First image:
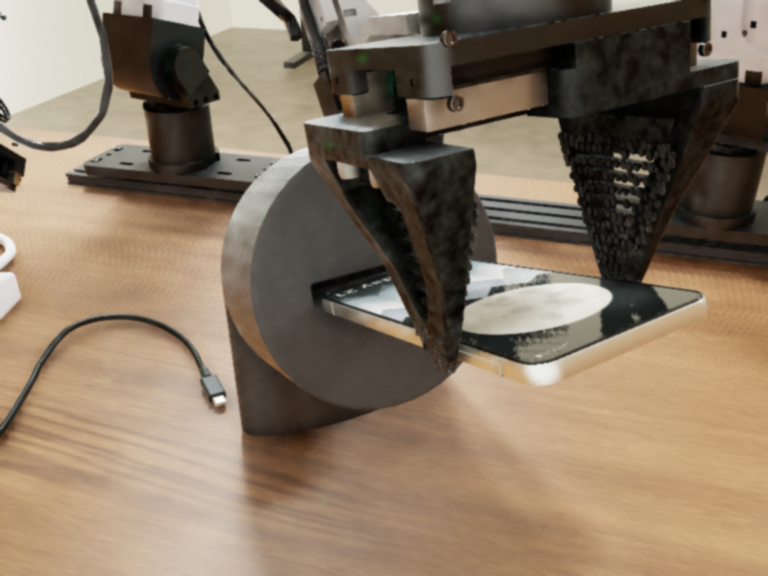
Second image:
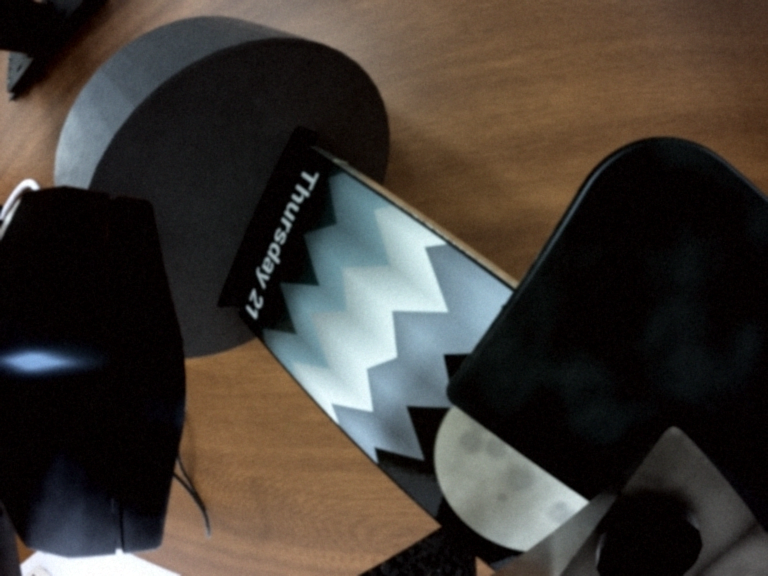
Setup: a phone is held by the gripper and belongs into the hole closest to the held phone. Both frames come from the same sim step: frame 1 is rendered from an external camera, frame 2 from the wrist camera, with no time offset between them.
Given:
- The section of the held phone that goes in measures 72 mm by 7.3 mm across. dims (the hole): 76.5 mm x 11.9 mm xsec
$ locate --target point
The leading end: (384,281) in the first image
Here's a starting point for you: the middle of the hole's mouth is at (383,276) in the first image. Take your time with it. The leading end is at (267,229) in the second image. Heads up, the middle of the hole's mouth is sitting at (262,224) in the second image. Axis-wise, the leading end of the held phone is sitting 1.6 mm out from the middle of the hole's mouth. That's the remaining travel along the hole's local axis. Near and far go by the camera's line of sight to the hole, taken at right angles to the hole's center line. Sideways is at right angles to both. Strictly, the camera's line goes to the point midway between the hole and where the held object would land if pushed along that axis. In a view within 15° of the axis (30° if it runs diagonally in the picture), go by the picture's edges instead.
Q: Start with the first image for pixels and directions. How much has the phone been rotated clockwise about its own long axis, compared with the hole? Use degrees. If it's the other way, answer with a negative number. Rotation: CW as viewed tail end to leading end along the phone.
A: -2
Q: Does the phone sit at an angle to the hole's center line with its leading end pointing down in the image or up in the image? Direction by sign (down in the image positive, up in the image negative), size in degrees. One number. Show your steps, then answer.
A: Leading end at (384,281)
50 mm back along its center line: (435,293)
If it were straight, that would be at (434,295)
The difference has a component of 2.4 px up in the image
At about 2.32 px/mm, that's 2.4 / 2.32 = 1.0 mm
Its tail end leans asin(1.0 / 50) = 1° that way, so its leading end points down in the image
Final answer: +1
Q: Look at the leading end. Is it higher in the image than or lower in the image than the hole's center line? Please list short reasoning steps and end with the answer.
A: Leading end at (384,281), hole at (383,276)
Gap along the axis ≈ 1.6 mm
Pushed straight in, it lands at (382,281)
Its miss has a component of 4.5 px down in the image
Scale that way ≈ 2.03 px/mm
Offset = 4.5 / 2.03 = 2.2 mm
Final answer: lower
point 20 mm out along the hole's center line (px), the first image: (402,281)
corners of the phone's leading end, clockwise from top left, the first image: (322,293), (438,256), (441,270), (325,308)
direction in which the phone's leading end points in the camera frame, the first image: [-0.44, -0.11, 0.89]
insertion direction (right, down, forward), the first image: [-0.44, -0.13, 0.89]
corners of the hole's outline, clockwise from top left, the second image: (296,125), (319,134), (238,305), (215,308)
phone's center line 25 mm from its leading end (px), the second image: (307,268)
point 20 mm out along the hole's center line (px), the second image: (293,255)
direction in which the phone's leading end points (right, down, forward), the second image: [-0.70, -0.59, 0.40]
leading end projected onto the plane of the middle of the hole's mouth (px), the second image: (264,227)
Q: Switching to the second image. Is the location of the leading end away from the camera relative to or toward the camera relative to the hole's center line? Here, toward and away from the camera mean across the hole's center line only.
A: away
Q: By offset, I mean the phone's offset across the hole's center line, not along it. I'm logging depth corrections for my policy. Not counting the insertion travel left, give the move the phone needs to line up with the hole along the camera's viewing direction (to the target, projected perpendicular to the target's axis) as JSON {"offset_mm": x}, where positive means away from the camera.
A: {"offset_mm": -2.2}
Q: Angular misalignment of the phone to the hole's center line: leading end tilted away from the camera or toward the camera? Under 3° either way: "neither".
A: neither
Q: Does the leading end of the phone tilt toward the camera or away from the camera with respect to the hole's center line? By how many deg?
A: away, 1°
